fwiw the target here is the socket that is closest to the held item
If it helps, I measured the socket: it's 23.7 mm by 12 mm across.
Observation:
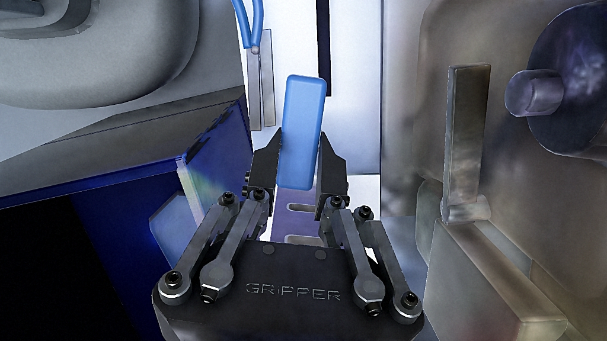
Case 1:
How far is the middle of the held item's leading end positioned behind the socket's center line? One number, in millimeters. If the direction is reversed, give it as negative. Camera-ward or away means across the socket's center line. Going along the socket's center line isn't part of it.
+8.6
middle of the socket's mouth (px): (306, 241)
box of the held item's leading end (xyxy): [276, 183, 310, 192]

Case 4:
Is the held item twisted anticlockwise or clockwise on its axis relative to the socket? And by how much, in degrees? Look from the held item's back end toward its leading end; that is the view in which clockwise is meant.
anticlockwise, 1°
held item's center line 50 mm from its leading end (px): (304, 108)
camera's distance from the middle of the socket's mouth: 22.9 cm

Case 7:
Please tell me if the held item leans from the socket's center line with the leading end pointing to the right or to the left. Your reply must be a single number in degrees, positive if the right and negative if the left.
0

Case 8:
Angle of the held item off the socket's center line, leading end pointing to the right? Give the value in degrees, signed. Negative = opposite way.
0
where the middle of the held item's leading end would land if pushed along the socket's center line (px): (288, 232)
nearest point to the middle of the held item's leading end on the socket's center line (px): (312, 196)

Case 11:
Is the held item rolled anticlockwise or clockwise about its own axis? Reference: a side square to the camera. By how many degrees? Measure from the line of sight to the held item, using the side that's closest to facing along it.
anticlockwise, 3°
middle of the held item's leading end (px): (293, 187)
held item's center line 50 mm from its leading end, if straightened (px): (303, 108)
